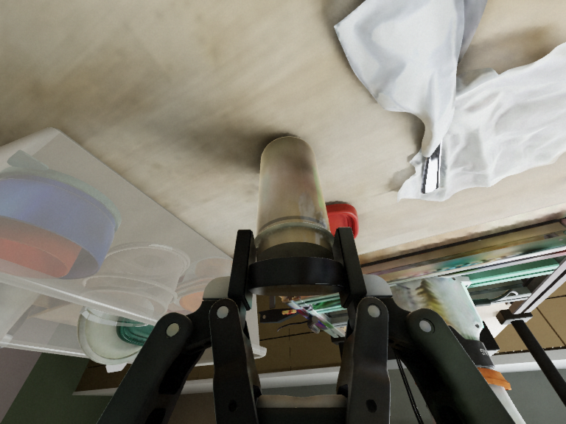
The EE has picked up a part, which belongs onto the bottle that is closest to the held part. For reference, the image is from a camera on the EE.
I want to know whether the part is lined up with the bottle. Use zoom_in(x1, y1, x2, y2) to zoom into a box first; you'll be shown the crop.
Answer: zoom_in(210, 200, 360, 350)
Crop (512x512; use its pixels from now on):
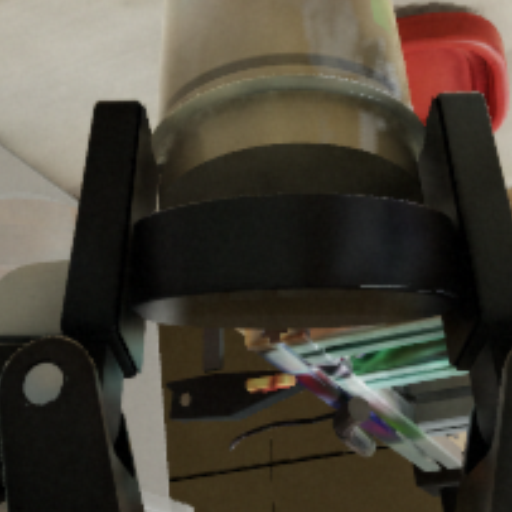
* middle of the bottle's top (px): [290, 216]
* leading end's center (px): [289, 234]
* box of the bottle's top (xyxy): [158, 142, 422, 273]
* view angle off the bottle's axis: 62 degrees
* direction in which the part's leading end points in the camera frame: [-0.01, -0.90, 0.44]
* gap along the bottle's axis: 7 mm
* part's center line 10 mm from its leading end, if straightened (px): [294, 297]
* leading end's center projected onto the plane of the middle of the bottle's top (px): [287, 192]

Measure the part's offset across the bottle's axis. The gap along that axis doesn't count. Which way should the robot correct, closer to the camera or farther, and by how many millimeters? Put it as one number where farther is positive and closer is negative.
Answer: +8 mm

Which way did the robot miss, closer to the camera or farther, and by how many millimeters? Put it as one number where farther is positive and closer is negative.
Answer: -8 mm

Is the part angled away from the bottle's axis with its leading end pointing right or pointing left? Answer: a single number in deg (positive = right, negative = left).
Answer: 2

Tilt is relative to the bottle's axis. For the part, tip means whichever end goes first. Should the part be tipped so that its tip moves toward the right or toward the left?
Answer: Its tip should move toward the left.

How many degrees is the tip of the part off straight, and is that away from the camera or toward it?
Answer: 15°, toward the camera
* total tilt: 15 degrees
